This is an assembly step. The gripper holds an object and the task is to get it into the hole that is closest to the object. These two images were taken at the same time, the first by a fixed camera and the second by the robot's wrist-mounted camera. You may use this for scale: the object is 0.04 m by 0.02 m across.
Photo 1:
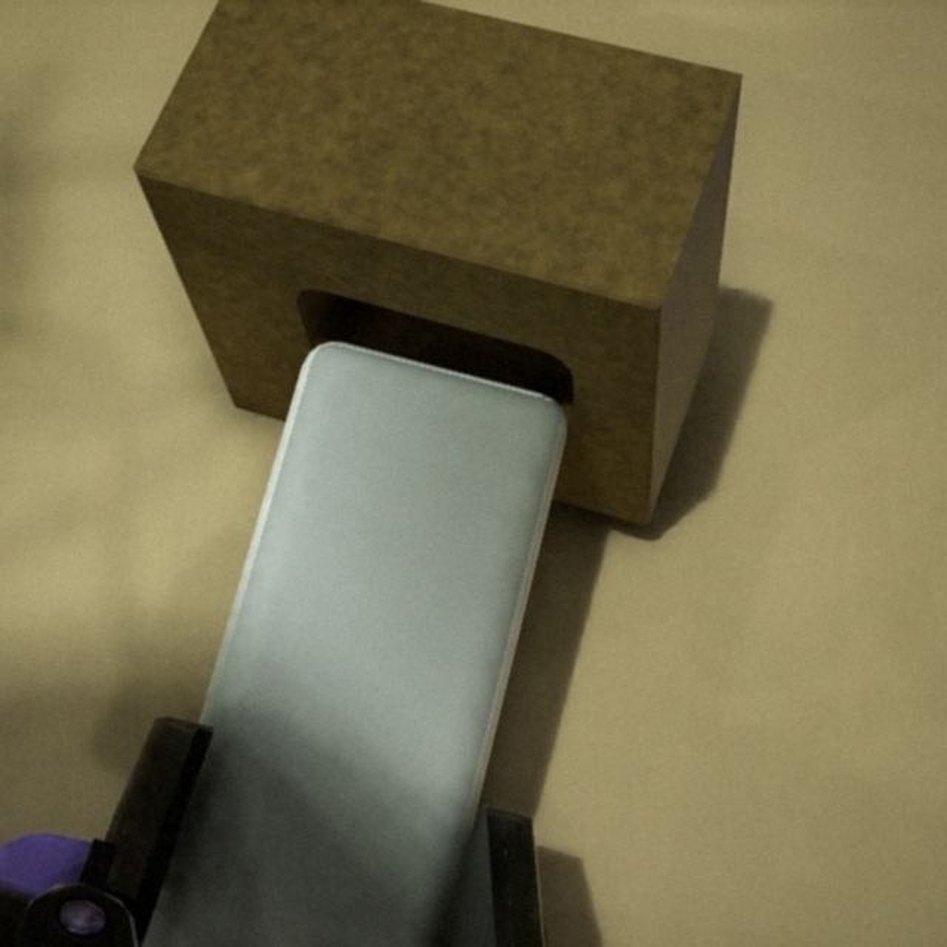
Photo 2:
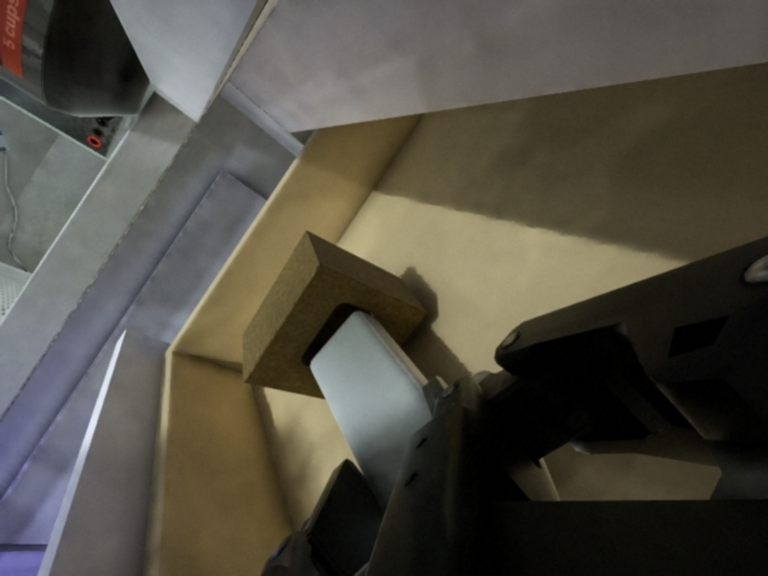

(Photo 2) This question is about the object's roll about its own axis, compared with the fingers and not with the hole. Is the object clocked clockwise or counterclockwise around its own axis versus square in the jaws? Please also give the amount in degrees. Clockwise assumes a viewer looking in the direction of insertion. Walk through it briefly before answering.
Across its leading end, its midline runs from [319, 366] to [365, 313]
Square in the fingers, that would run from [315, 364] to [368, 316]
So it's rolled about 9° counterclockwise
So: counterclockwise, 9 degrees

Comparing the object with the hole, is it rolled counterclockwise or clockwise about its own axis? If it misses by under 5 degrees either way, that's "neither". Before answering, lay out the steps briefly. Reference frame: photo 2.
Across its leading end, its midline runs from [319, 366] to [365, 313]
Matched to the hole, that would run from [324, 368] to [360, 311]
So it's rolled about 11° clockwise
So: clockwise

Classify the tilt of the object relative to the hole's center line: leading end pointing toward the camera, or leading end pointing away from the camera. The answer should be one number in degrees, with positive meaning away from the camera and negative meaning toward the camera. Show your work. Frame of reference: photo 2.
Leading end at [342, 340]
50 mm back along its center line: [390, 413]
If it were straight, that would be at [371, 419]
The difference has a component of 3.8 px away from the camera
At about 1.45 px/mm, that's 3.8 / 1.45 = 2.6 mm
Its back end leans asin(2.6 / 50) = 3° that way, so its leading end points toward the camera
So: -3

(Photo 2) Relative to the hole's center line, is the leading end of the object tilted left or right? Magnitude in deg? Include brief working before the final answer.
Leading end at [342, 340]
50 mm back along its center line: [390, 413]
If it were straight, that would be at [371, 419]
The difference has a component of 19.8 px right
At about 2.47 px/mm, that's 19.8 / 2.47 = 8.0 mm
Its back end leans asin(8.0 / 50) = 9° that way, so its leading end points left
So: left, 9 degrees

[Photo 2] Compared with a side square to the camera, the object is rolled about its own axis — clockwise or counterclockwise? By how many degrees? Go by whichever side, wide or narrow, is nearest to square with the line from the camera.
counterclockwise, 22 degrees

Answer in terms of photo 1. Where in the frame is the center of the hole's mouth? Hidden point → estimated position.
[435, 359]

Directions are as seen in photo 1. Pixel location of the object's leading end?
[440, 380]

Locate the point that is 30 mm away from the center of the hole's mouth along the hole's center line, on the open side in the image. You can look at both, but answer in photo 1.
[364, 534]

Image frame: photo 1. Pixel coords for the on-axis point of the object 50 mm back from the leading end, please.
[355, 704]

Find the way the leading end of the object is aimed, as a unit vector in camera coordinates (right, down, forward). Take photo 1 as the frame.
[0.24, -0.93, 0.26]

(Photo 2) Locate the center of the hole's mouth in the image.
[337, 338]

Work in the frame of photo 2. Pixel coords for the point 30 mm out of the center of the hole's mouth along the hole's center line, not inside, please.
[352, 380]

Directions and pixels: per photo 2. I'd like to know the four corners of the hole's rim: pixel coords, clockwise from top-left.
[340, 299], [377, 314], [334, 373], [296, 363]

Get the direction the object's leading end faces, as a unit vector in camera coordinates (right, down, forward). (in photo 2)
[-0.49, -0.50, 0.72]

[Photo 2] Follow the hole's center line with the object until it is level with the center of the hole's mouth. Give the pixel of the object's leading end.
[341, 337]

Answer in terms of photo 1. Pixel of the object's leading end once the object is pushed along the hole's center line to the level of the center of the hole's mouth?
[446, 366]

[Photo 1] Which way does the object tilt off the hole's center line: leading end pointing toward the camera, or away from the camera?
toward
